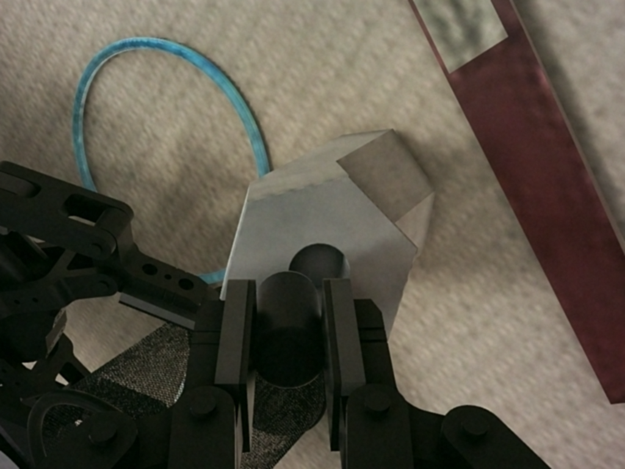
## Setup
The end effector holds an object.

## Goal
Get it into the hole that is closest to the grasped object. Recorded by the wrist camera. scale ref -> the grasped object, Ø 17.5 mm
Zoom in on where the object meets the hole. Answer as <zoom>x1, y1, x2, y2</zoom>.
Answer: <zoom>200, 220, 400, 420</zoom>
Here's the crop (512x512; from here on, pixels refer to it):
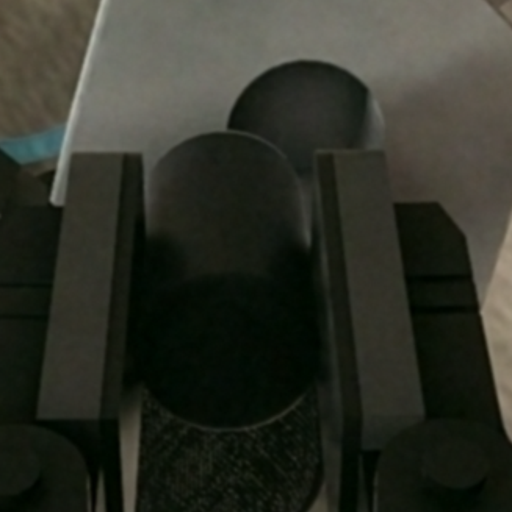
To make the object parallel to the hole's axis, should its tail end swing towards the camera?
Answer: yes
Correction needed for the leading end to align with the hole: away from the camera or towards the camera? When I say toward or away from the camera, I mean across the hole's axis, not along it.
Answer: towards
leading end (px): (222, 195)
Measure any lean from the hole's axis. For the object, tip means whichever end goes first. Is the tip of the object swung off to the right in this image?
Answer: Yes.
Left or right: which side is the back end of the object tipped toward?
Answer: Left
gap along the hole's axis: 10.1 mm
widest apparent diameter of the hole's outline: 160 px
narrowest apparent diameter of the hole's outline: 152 px
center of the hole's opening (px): (305, 137)
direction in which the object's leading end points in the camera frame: [-0.05, -0.41, 0.91]
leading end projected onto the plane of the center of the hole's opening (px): (219, 170)
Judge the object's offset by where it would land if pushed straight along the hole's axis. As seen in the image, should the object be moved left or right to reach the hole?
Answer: Right
